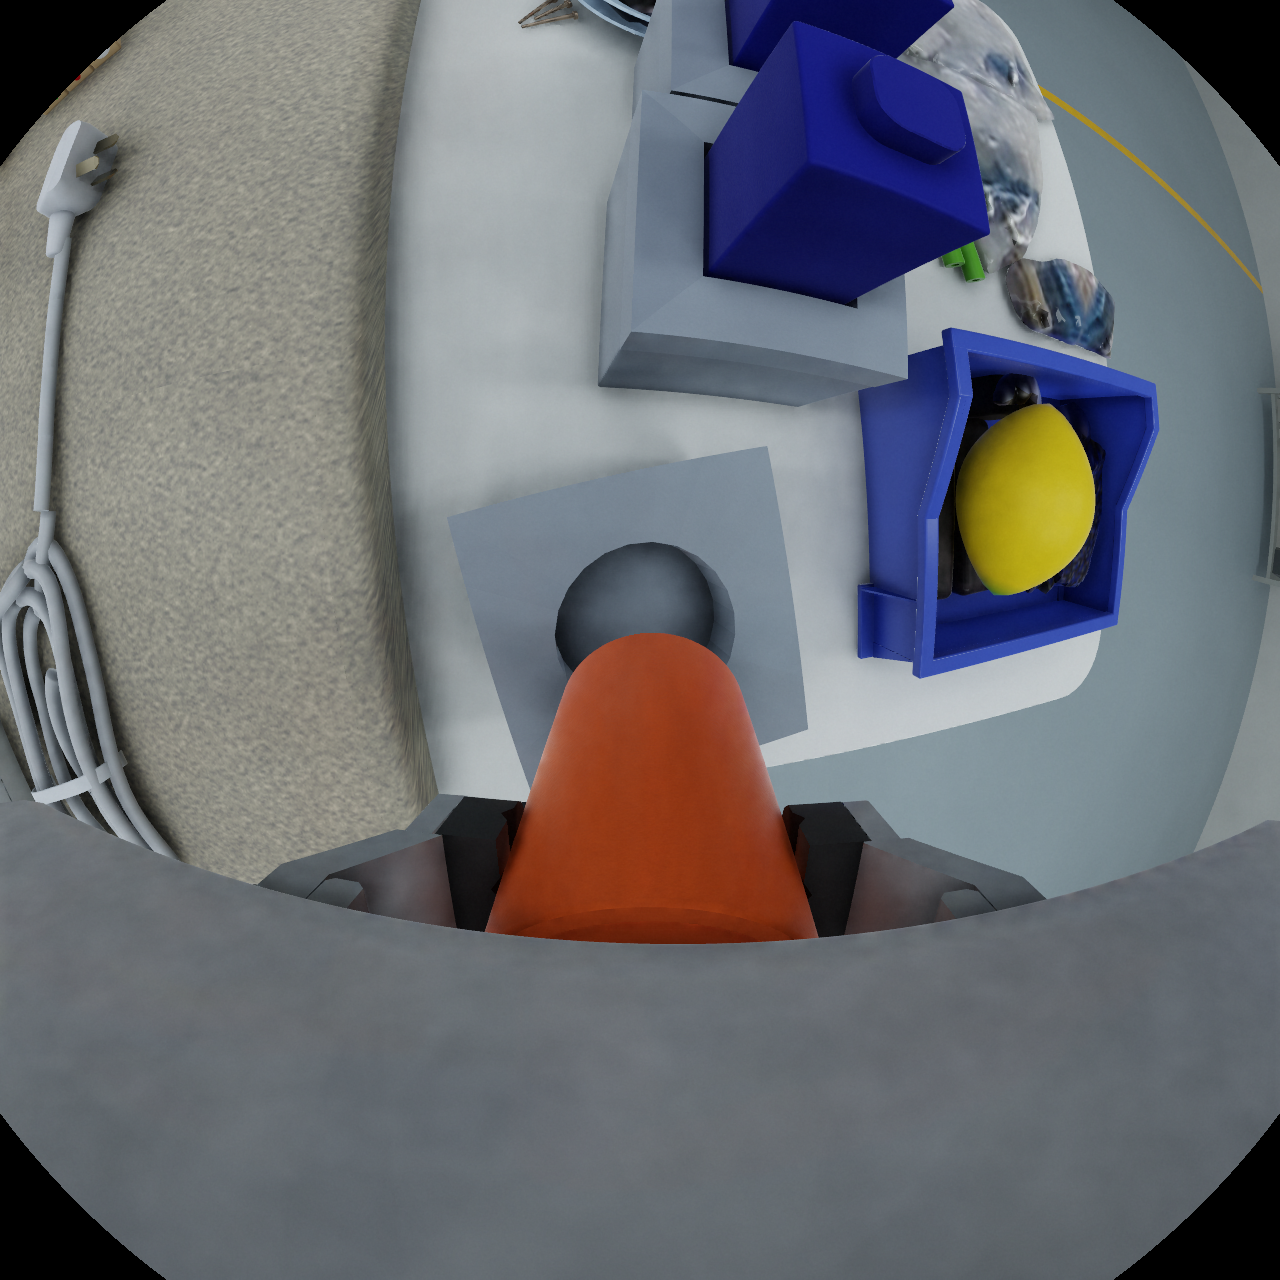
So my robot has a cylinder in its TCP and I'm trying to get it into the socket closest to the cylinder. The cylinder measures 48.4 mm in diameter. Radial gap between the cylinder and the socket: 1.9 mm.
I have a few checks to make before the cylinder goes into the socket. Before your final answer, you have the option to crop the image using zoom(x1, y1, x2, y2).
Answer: zoom(340, 430, 1030, 1120)
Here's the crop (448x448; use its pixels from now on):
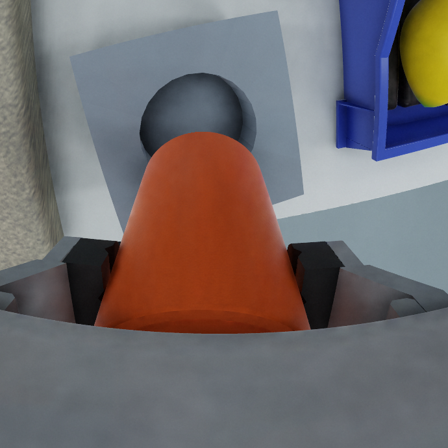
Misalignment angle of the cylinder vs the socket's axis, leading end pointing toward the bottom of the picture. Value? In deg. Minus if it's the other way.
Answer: -5.0
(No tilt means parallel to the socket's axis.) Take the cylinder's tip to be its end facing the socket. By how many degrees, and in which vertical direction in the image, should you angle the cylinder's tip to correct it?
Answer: 5.0° down
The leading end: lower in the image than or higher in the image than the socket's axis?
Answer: Lower
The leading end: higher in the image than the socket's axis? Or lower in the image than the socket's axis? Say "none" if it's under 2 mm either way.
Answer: Lower
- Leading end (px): (202, 187)
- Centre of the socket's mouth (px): (200, 133)
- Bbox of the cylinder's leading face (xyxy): [143, 131, 262, 235]
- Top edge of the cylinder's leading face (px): (203, 130)
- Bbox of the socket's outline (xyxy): [140, 72, 256, 188]
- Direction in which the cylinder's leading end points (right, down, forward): [0.02, -0.34, 0.94]
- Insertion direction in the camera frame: [-0.19, -0.25, 0.95]
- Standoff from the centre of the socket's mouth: 18 mm
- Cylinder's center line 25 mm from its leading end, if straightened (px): (218, 215)
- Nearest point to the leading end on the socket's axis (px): (209, 144)
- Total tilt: 13.1 degrees
